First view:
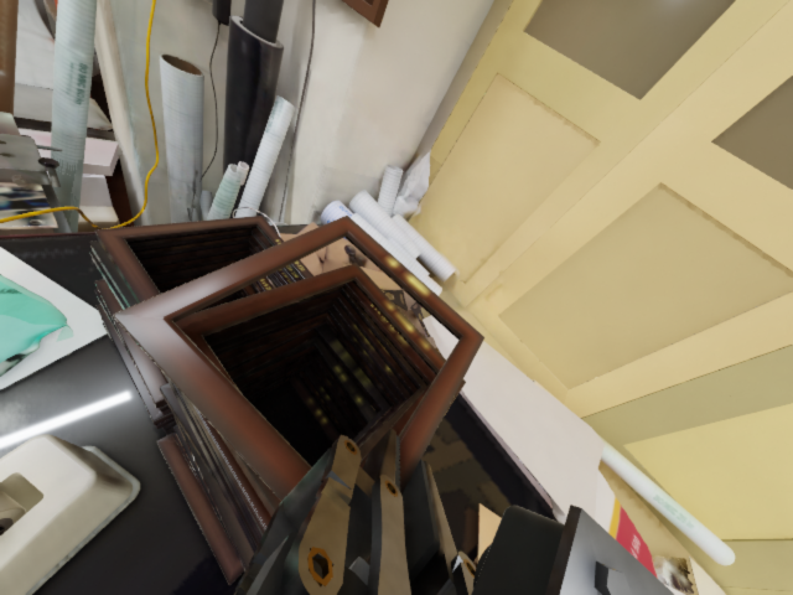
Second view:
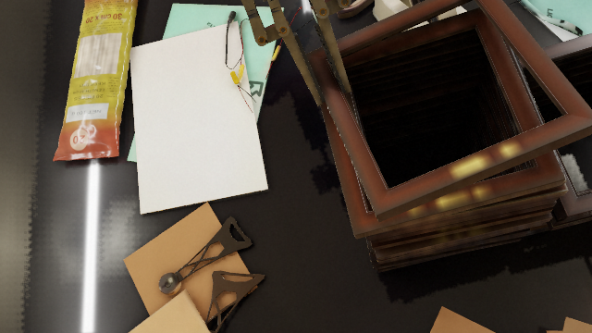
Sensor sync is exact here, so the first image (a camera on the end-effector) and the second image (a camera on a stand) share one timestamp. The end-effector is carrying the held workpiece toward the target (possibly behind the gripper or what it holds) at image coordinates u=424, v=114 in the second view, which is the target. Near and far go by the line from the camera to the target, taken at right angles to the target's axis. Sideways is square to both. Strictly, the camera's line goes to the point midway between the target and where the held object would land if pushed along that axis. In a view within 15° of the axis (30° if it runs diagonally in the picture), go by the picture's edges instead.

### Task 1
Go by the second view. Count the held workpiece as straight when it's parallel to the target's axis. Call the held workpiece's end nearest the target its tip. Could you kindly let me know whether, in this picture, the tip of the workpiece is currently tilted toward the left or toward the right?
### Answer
The tip is tilted toward the right.
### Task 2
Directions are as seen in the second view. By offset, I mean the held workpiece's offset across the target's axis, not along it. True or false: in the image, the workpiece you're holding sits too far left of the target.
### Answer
False
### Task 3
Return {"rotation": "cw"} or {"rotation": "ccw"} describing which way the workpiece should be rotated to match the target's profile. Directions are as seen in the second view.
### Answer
{"rotation": "cw"}
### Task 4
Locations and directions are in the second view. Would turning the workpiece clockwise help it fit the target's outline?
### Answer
Yes.
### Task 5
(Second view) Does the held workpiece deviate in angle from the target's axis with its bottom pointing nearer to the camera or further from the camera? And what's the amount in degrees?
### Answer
nearer, 8°
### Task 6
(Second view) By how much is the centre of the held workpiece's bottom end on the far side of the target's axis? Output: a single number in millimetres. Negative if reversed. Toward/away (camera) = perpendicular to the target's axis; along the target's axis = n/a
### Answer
7.8
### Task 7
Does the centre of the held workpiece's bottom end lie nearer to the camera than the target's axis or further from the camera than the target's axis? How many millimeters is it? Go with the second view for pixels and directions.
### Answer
further, 7.8 mm
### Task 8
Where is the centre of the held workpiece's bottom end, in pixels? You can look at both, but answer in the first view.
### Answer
x=345, y=337
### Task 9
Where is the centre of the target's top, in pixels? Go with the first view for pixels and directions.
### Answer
x=347, y=359
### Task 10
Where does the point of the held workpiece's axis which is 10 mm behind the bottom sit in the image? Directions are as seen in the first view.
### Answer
x=348, y=331
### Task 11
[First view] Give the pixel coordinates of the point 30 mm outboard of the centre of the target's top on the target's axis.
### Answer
x=361, y=340
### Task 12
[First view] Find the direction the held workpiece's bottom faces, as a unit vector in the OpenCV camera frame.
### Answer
[-0.39, 0.55, 0.74]
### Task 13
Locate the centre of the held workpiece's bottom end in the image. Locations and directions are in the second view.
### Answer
x=435, y=93
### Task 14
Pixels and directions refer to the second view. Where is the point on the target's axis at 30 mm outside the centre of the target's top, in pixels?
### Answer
x=424, y=98
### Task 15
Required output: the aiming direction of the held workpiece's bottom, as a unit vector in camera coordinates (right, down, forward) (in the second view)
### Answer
[0.28, 0.47, 0.84]
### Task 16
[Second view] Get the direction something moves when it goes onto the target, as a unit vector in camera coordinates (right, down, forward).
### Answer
[0.22, 0.34, 0.91]
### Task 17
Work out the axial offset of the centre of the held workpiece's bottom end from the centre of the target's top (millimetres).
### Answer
23.2 mm
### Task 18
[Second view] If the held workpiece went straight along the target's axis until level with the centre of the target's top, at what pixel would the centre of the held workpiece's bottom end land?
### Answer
x=434, y=106
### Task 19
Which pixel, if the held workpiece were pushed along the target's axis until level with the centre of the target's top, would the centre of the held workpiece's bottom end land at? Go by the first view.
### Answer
x=335, y=352
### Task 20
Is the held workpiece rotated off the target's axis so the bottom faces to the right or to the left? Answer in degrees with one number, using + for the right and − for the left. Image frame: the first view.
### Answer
1
